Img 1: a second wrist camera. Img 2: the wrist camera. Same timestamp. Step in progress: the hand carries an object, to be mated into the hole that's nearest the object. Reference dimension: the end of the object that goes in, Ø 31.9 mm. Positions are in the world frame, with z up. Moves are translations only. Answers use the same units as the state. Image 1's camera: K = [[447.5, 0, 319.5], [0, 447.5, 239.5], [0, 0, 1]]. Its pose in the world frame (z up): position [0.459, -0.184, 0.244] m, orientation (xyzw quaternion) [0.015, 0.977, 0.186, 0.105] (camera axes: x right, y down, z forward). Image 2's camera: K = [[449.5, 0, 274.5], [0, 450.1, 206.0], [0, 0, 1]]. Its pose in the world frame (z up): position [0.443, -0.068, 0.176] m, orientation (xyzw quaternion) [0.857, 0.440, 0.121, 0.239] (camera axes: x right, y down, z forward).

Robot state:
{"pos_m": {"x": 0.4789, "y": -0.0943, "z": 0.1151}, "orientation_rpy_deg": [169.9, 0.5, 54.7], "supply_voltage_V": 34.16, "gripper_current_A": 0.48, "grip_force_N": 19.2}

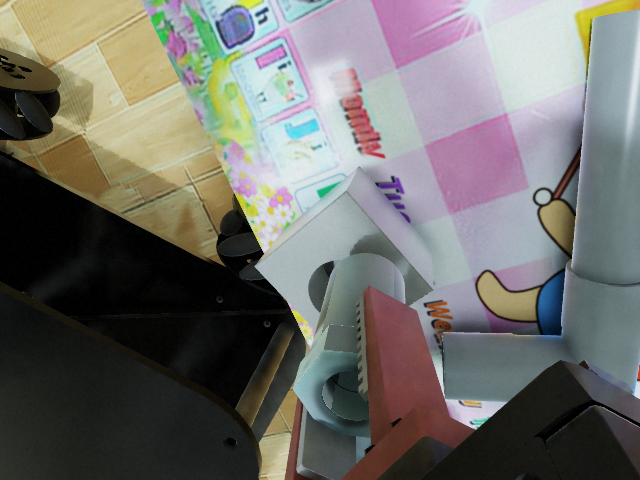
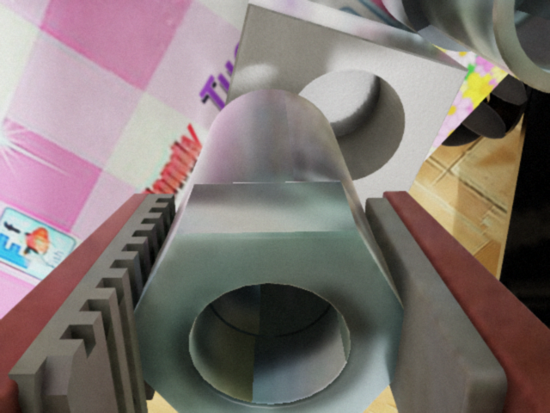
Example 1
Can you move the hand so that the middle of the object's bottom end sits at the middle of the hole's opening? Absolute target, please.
{"x": 0.4936, "y": -0.0785, "z": 0.0912}

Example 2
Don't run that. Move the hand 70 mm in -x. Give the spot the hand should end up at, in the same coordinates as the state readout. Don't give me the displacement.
{"x": 0.4089, "y": -0.0943, "z": 0.1151}
